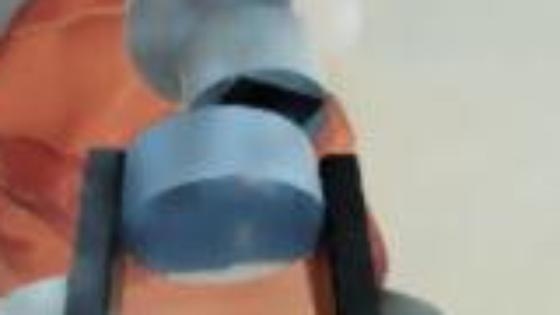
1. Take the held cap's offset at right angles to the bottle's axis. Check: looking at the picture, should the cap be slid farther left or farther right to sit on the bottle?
Farther right
